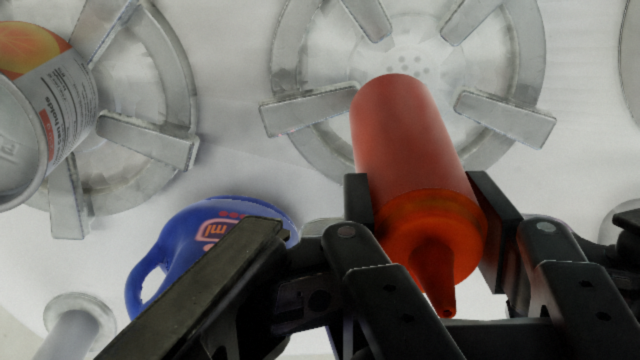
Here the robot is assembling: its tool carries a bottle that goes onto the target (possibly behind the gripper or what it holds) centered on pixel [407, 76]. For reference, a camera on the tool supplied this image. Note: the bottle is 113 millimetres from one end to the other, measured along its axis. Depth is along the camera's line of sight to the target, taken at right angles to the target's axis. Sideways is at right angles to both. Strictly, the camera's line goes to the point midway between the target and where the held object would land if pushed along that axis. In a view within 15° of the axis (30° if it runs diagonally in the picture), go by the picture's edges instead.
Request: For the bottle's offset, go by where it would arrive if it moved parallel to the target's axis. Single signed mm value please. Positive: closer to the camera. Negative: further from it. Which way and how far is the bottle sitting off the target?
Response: -1
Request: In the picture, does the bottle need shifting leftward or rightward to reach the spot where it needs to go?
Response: It needs shifting rightward.
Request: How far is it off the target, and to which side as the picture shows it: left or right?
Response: 13 mm to the left
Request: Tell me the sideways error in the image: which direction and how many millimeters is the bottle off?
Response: Left, 13 mm
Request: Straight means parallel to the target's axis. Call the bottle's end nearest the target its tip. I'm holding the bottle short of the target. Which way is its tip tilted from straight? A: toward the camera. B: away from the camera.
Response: A
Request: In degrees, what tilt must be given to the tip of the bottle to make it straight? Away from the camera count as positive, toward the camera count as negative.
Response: +7.7°
